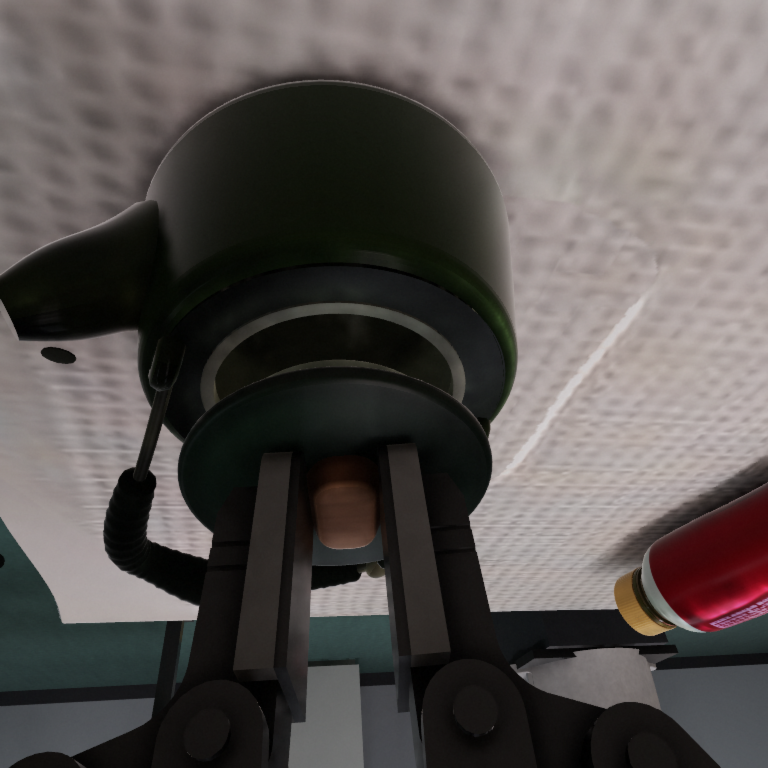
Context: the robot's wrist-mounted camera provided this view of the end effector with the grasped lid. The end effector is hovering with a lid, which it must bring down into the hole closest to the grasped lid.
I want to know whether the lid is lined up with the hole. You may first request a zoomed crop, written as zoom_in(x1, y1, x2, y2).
zoom_in(80, 130, 480, 530)
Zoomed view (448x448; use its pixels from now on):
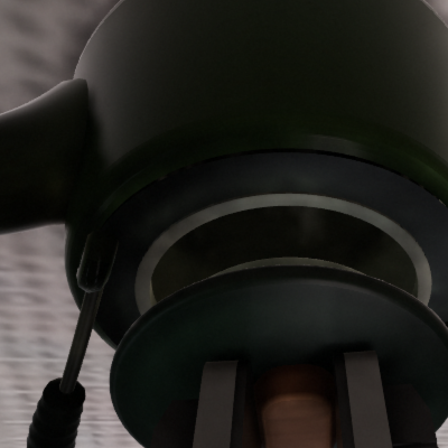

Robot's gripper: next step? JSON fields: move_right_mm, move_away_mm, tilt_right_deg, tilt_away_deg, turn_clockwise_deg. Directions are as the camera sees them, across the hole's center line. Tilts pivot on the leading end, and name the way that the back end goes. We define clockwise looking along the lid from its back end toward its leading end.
{"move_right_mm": -0.2, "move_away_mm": 0.2, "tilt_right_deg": 1, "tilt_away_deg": 7, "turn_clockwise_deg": 0}

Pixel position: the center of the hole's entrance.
x=286, y=303

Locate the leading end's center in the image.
x=289, y=346

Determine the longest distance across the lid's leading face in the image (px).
247

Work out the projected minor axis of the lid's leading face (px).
163

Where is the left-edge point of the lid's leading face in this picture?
x=164, y=350

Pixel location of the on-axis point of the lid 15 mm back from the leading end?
x=290, y=411

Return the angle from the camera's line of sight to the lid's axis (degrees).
49.3

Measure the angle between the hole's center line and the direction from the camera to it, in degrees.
52.3

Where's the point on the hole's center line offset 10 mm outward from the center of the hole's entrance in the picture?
x=288, y=344

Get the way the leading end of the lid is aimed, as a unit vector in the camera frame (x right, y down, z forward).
[-0.08, -0.69, 0.72]

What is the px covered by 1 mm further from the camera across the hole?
3.0

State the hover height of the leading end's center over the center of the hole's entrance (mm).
10.5

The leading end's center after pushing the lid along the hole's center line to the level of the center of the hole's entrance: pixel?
x=287, y=303

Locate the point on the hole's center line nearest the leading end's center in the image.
x=288, y=347

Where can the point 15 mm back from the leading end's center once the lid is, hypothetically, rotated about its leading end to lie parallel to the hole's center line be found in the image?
x=291, y=416
